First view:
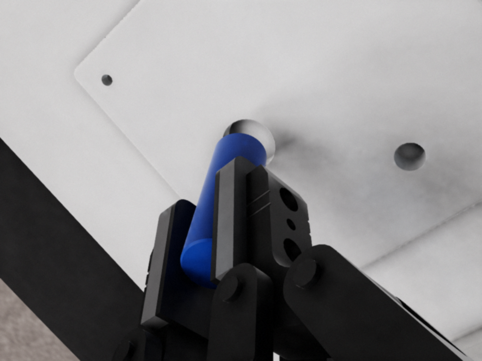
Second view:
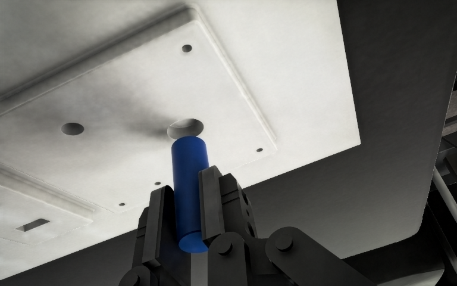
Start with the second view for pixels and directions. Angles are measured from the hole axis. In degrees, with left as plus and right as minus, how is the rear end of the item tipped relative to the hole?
+4°

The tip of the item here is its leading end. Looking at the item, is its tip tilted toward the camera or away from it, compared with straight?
away

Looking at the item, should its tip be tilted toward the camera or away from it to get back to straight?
toward

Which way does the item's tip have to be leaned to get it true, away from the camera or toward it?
Toward
